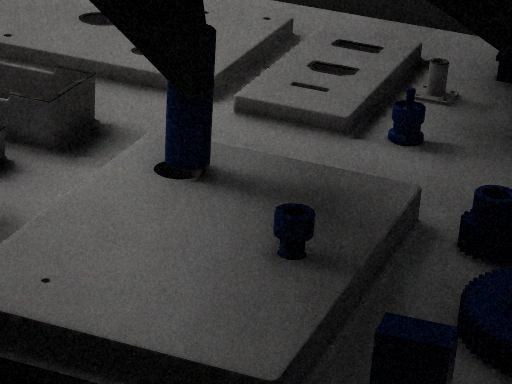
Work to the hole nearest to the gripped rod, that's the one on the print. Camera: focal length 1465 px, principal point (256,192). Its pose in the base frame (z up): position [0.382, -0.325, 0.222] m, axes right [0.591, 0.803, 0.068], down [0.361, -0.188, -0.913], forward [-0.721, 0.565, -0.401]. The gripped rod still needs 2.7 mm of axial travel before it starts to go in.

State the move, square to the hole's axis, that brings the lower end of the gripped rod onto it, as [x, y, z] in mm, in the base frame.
[-1.1, -3.1, 0.0]
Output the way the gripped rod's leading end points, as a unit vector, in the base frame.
[0.00, 0.02, -1.00]
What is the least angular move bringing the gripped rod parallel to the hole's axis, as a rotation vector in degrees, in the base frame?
[-1, 0, 0]
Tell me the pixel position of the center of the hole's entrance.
(178,169)
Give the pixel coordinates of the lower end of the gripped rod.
(187,161)
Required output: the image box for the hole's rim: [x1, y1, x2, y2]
[154, 160, 202, 179]
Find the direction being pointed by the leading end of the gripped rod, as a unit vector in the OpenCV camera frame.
[-0.06, 0.91, 0.41]
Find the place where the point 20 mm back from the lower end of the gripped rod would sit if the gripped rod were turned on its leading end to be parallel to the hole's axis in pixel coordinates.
(190,108)
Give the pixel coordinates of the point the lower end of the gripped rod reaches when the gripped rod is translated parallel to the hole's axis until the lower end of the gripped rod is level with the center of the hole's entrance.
(186,169)
